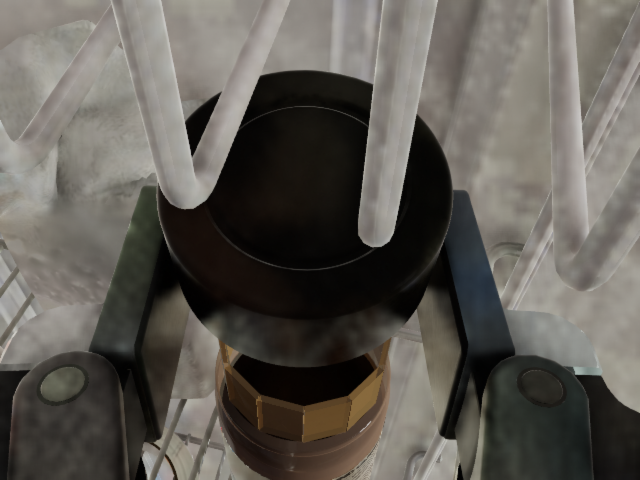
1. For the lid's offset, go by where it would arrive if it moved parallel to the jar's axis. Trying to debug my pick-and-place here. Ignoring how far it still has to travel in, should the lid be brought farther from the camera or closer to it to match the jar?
Farther
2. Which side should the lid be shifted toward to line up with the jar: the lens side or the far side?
the far side
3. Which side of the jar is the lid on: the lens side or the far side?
the lens side
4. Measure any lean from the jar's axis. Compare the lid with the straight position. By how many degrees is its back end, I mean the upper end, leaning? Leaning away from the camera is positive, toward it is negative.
-8°
